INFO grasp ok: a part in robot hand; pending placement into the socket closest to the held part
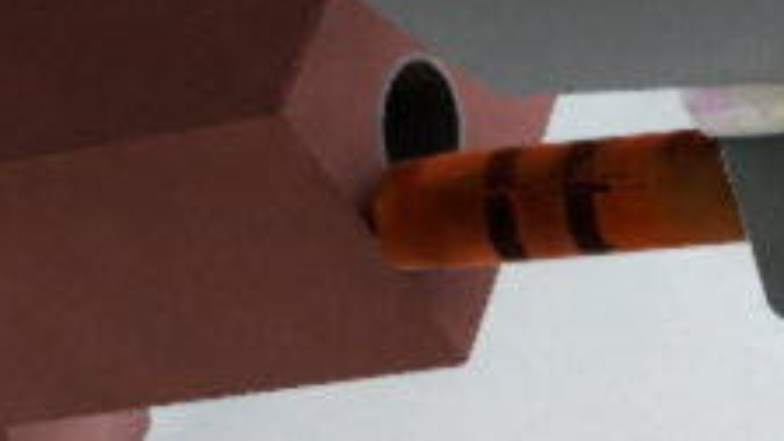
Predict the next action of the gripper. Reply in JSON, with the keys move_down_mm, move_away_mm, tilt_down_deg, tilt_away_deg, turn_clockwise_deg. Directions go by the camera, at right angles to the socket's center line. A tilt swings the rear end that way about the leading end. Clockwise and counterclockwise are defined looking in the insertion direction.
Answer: {"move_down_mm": -6.2, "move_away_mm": 7.8, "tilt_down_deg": -3, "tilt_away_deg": -8, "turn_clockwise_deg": 0}
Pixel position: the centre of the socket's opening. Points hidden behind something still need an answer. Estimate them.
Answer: (422, 130)
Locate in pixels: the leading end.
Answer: (394, 215)
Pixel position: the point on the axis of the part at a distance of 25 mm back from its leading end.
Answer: (696, 186)
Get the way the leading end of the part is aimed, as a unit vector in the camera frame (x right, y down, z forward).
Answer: [-0.95, 0.06, 0.30]
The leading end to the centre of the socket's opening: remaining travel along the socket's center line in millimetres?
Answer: 1.0 mm
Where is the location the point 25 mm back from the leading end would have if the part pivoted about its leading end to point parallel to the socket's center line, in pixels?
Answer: (676, 170)
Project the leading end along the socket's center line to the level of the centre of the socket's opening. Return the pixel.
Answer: (383, 217)
